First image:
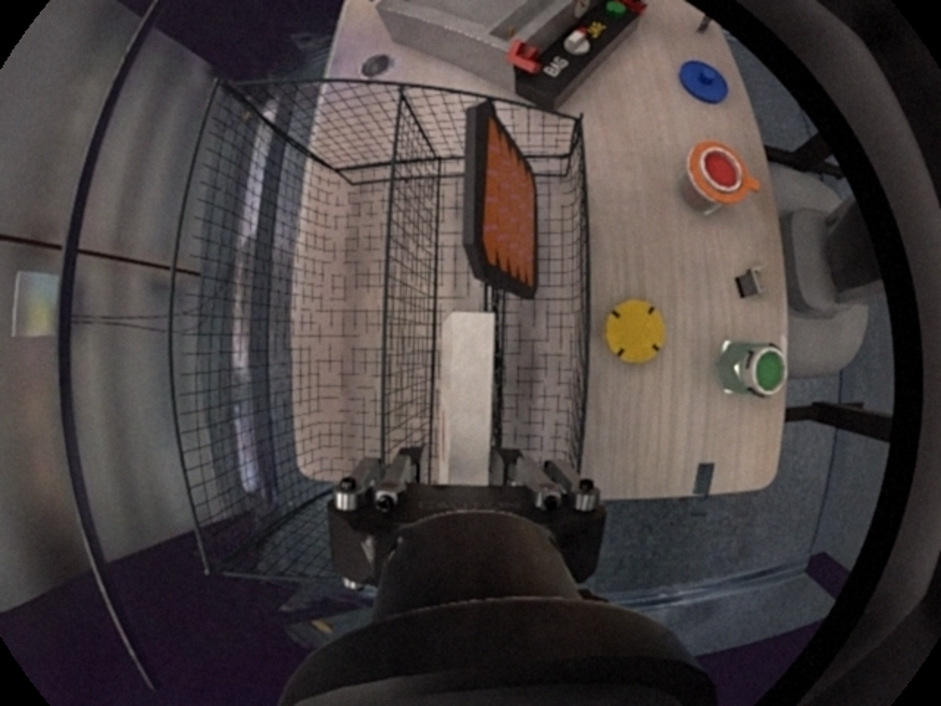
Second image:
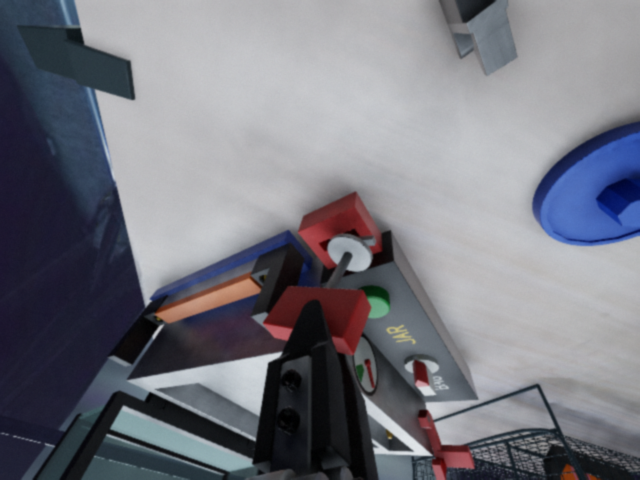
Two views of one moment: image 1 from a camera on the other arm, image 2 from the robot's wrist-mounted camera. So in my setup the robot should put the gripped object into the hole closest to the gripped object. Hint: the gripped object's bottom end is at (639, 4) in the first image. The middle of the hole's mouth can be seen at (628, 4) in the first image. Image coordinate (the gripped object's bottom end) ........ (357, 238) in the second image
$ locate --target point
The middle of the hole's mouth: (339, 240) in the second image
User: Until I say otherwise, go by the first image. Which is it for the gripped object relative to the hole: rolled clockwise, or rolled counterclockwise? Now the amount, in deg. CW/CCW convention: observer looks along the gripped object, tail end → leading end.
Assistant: clockwise, 7°
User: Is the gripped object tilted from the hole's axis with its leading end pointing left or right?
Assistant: right
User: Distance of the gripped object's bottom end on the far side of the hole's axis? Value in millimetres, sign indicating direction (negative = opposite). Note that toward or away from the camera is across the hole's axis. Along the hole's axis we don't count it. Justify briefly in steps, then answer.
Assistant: The first image: leading end at (639, 4), hole at (628, 4)
The second image: leading end at (357, 238), hole at (339, 240)
Let g be the gap along the axis, d the offset away from the first image's camera, and s the offset to the right in the first image
s ≈ 14.9 mm
In the first image it looks 5.1 mm out along the axis: 0.81 g + 0.59 d - 0.01 s = 5.1
In the second image it looks -2.8 mm out along the axis: 0.65 g - 0.44 d - 0.62 s = -2.8
Solving: g = 8.3 mm, d = -2.4 mm
So: -2.4
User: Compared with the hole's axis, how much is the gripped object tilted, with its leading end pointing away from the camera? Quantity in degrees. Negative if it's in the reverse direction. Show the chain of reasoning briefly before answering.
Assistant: If it were straight, the gripped object would be seen about 54° from end-on
It's seen about 66° from end-on
Its tail end leans 66 - 54 = 12° away from the camera, so its leading end points toward the camera
So: -12
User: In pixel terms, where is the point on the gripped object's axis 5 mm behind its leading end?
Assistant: (639, 1)
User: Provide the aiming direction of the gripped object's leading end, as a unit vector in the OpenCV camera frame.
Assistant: [0.29, 0.25, 0.92]
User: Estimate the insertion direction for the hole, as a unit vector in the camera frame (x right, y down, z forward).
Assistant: [0.15, -0.02, 0.99]
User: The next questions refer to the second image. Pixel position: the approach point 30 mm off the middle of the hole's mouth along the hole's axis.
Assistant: (334, 274)
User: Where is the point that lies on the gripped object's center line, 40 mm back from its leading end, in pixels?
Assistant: (330, 288)
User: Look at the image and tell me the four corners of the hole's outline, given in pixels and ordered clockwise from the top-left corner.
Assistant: (318, 243), (354, 229), (360, 237), (324, 251)
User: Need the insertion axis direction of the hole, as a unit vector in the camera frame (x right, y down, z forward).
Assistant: [0.15, -0.64, 0.75]
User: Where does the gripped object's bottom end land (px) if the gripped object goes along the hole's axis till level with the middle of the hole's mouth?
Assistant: (357, 229)
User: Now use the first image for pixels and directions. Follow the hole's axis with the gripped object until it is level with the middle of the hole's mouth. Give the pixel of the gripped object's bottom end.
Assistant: (638, 8)
